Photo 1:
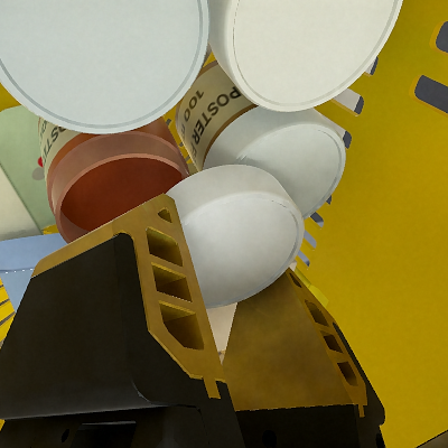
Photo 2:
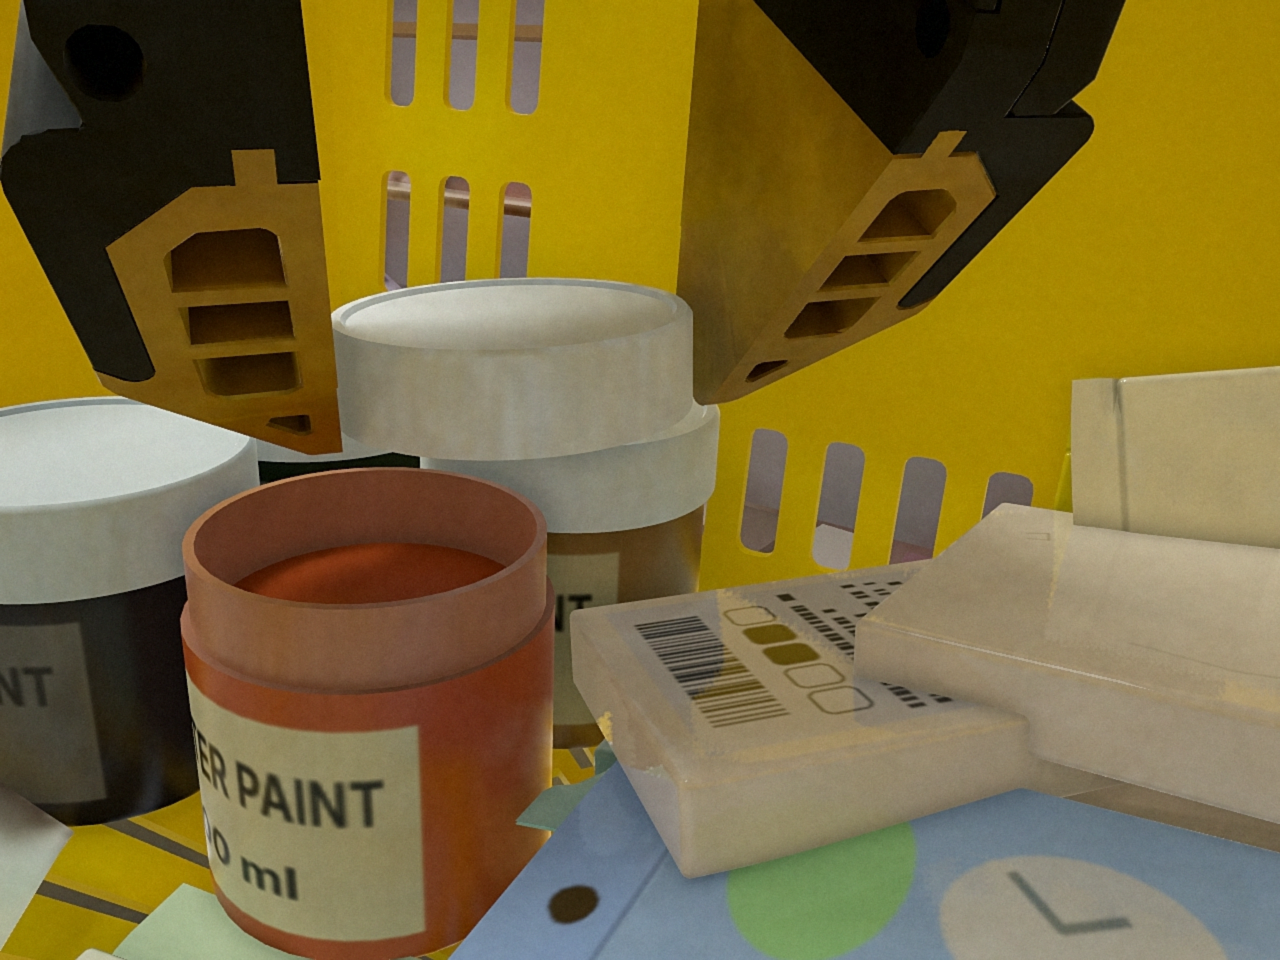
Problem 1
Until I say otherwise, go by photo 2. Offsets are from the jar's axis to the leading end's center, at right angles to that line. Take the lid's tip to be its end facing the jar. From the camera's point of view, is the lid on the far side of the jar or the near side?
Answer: The far side
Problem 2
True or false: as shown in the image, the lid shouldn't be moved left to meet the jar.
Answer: False
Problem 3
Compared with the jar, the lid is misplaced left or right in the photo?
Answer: Right
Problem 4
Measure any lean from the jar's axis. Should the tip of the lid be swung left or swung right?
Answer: It should be swung left.
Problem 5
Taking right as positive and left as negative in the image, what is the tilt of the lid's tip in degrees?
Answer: 3.1°
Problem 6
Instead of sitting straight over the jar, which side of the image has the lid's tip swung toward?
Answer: Right
